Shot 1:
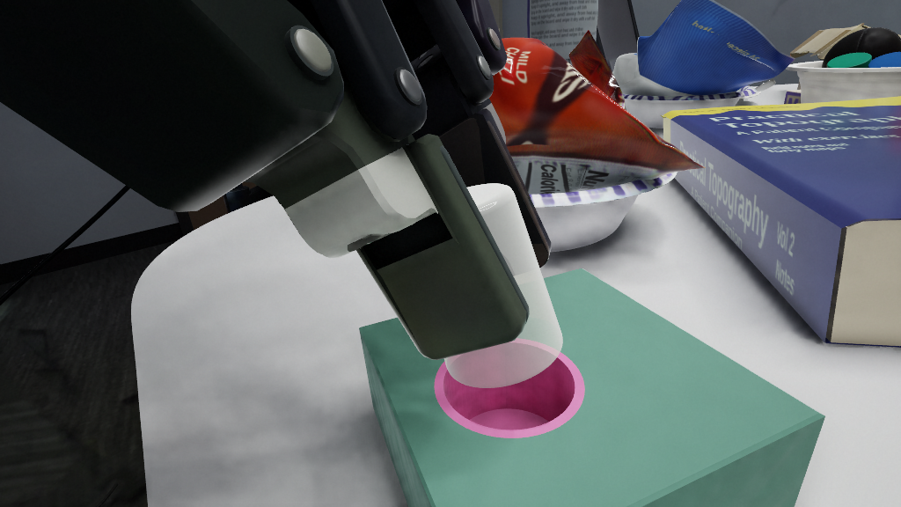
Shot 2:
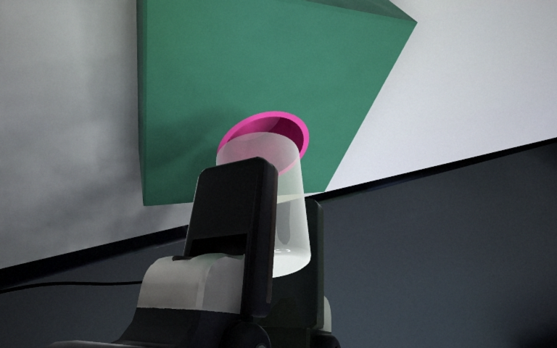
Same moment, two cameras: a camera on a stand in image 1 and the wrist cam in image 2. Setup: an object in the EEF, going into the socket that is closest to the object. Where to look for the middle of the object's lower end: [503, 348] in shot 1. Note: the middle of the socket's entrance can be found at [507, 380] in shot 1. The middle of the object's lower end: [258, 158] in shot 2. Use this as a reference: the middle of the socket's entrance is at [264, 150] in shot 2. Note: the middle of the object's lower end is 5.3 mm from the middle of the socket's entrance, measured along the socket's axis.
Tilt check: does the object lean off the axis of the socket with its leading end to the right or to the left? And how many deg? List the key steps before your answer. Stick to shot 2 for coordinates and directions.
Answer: Leading end at [258, 158]
10 mm back along its center line: [261, 185]
If it were straight, that would be at [267, 181]
The difference has a component of 6.9 px to the left
At about 3.27 px/mm, that's 6.9 / 3.27 = 2.1 mm
Its rear end leans asin(2.1 / 10) = 12° that way, so its leading end points to the right
Answer: right, 12 degrees
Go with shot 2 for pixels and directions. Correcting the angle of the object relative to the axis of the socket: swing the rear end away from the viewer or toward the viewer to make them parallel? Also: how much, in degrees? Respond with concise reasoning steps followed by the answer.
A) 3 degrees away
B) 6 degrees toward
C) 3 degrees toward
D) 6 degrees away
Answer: If it were straight, the object would be seen about 48° from end-on
It's seen about 54° from end-on
Its rear end leans 54 - 48 = 6° away from the viewer, so its leading end points toward the viewer
Answer: B
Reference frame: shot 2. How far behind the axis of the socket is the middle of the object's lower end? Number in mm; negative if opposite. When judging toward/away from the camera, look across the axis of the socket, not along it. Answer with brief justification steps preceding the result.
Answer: Shot 2: leading end at [258, 158], socket at [264, 150]
Shot 1: leading end at [503, 348], socket at [507, 380]
Let g be the gap along the axis, d the offset away from shot 2's camera, and s the offset to the right in shot 2
s ≈ -3.0 mm
In shot 2 it looks 1.7 mm out along the axis: 0.73 g + 0.68 d + 0.01 s = 1.7
In shot 1 it looks 6.8 mm out along the axis: 0.77 g - 0.54 d - 0.34 s = 6.8
Solving: g = 5.3 mm, d = -3.1 mm
Answer: -3.1
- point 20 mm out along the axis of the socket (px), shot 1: [505, 301]
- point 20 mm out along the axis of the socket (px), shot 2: [283, 195]
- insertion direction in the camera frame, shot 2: [-0.32, -0.72, 0.62]
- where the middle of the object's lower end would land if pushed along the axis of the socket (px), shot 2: [253, 147]
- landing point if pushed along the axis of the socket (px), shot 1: [503, 367]
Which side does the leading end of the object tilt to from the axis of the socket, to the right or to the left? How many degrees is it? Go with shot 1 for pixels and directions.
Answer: right, 13 degrees
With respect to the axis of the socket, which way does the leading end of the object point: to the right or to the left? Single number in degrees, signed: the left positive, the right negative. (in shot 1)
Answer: -13
